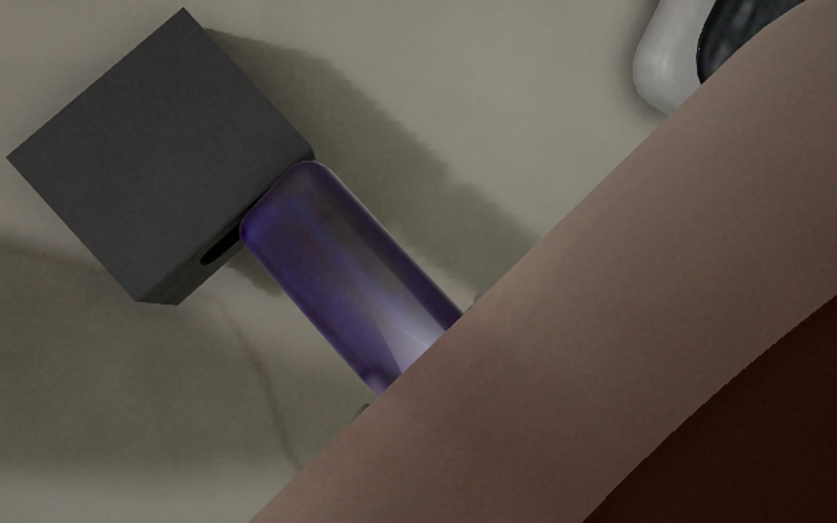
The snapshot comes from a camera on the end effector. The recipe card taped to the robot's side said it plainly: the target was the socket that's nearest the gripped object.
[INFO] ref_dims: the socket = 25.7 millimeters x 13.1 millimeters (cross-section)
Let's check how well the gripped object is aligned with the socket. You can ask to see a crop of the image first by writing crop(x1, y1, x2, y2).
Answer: crop(120, 100, 470, 450)
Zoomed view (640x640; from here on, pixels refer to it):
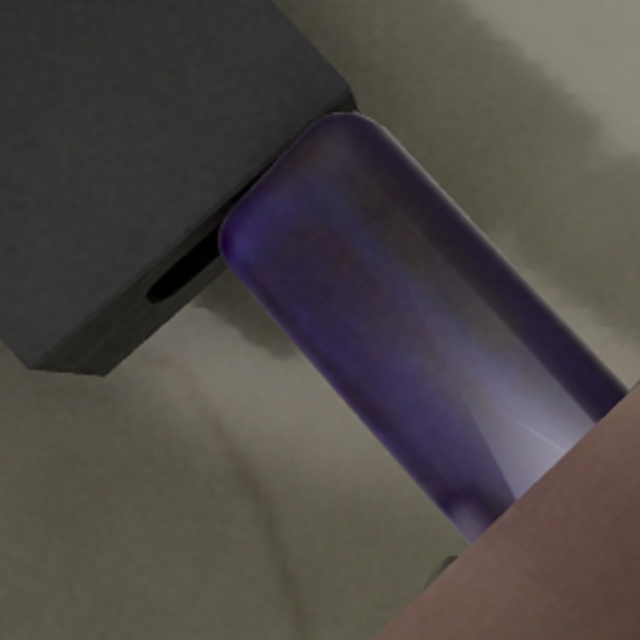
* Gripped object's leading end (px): (280, 169)
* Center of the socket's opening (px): (230, 231)
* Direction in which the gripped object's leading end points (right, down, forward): [-0.66, -0.71, 0.22]

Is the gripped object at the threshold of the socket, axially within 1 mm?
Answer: Yes
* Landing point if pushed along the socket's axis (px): (276, 164)

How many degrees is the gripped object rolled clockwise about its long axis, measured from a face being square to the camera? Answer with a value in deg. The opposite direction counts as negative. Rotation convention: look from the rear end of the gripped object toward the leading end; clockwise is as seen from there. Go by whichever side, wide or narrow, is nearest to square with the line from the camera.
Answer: -13.3

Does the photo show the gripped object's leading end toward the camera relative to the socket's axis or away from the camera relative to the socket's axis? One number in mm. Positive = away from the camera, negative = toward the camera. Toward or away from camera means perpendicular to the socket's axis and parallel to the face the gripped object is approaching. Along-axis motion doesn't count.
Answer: -11

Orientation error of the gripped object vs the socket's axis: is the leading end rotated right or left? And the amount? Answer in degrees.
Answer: Right, 0.8°

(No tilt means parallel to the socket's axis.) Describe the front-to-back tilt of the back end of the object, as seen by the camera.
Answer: Leaning toward the camera

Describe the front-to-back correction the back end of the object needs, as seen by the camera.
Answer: Leaning away from the camera

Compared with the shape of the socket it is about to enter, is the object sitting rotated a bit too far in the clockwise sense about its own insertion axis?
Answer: No

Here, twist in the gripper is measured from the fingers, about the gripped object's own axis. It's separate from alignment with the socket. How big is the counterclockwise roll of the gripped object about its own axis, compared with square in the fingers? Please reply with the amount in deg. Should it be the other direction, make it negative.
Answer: 0.9
